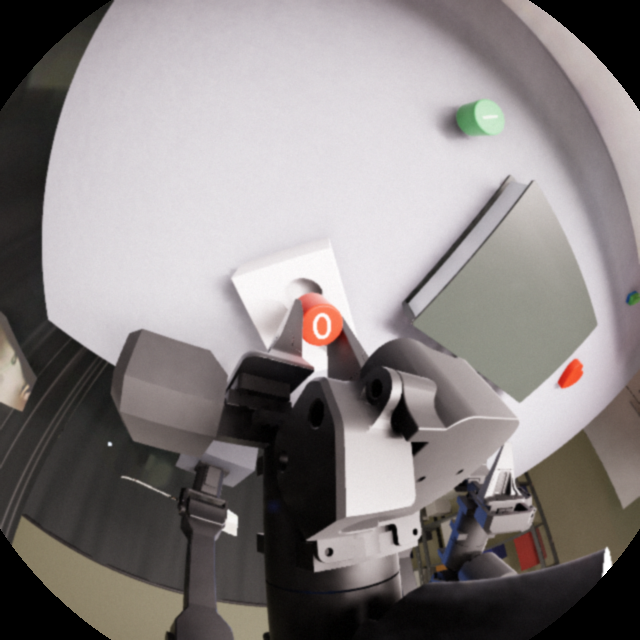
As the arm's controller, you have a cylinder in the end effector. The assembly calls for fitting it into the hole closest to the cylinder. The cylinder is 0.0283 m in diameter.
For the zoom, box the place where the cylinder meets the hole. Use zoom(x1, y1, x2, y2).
zoom(270, 260, 370, 360)
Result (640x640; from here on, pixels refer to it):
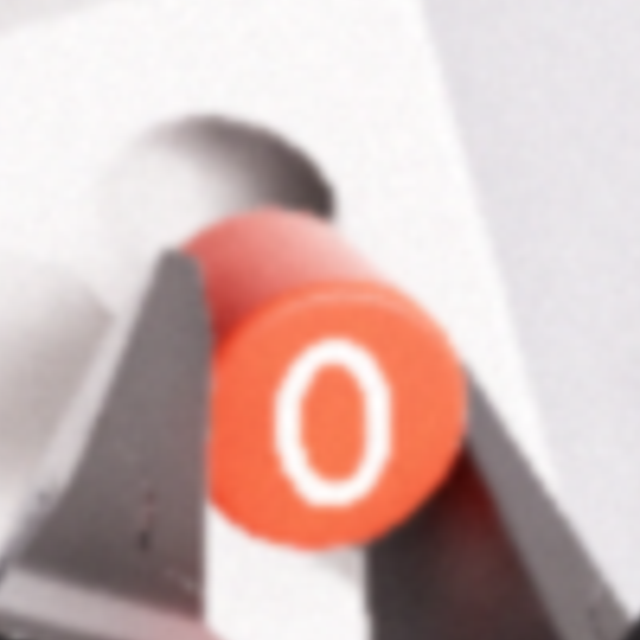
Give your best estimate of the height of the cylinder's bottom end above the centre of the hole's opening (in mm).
13.8
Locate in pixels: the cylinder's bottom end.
[257, 329]
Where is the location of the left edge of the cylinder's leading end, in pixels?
[133, 330]
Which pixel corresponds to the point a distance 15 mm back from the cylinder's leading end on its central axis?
[295, 376]
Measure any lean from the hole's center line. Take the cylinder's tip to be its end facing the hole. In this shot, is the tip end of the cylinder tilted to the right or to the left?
It's tilted to the left.
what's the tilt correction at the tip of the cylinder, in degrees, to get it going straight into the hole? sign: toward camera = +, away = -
+13°
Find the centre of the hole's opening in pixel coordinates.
[208, 238]
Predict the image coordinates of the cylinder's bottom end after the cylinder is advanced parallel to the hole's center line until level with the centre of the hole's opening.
[261, 268]
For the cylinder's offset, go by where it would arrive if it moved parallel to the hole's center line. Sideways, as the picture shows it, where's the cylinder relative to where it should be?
Too far right
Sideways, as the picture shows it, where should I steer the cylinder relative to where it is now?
Further left
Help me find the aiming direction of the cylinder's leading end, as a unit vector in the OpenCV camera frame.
[-0.29, -0.36, 0.89]
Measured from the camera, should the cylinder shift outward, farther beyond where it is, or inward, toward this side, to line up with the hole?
Inward
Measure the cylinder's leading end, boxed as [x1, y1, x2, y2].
[133, 206, 377, 446]
